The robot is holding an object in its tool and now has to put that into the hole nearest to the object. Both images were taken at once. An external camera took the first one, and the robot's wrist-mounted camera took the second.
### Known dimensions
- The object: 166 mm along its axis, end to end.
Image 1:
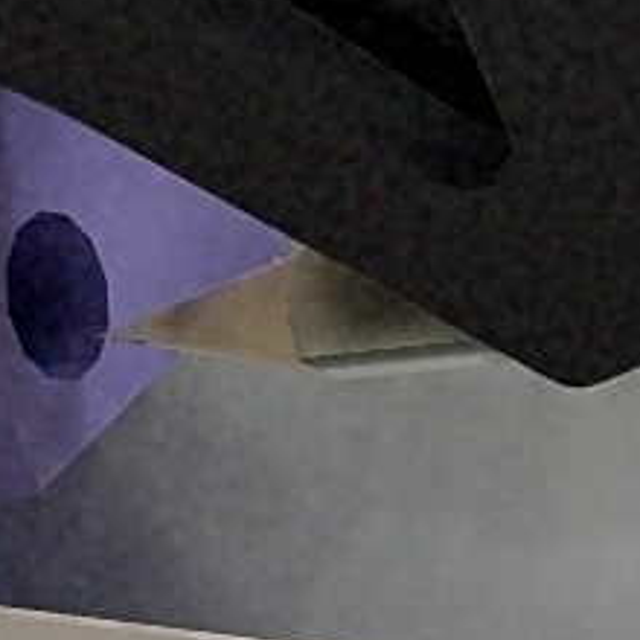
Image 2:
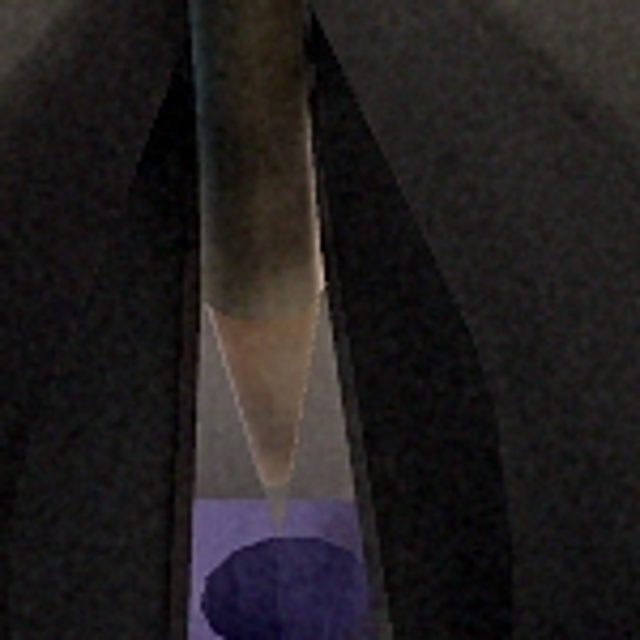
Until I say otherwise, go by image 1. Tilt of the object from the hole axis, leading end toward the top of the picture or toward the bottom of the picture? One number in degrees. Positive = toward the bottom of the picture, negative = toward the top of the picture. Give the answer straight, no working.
-1
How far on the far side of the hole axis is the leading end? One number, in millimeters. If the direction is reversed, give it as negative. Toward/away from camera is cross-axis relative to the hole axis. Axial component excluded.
+1.9
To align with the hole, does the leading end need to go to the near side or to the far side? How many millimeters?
1.9 mm to the near side
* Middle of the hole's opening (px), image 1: (58, 296)
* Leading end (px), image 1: (97, 336)
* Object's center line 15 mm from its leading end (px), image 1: (305, 312)
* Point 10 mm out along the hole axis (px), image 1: (193, 275)
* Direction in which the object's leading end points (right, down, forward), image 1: [-0.86, 0.10, 0.50]
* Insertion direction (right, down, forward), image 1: [-0.86, 0.12, 0.50]
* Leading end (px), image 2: (279, 539)
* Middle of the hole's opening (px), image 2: (285, 591)
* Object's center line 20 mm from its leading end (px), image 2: (260, 229)
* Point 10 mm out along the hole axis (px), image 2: (275, 433)
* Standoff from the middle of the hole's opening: 1.1 mm
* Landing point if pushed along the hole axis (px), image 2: (280, 555)
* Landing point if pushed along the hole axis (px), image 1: (83, 338)
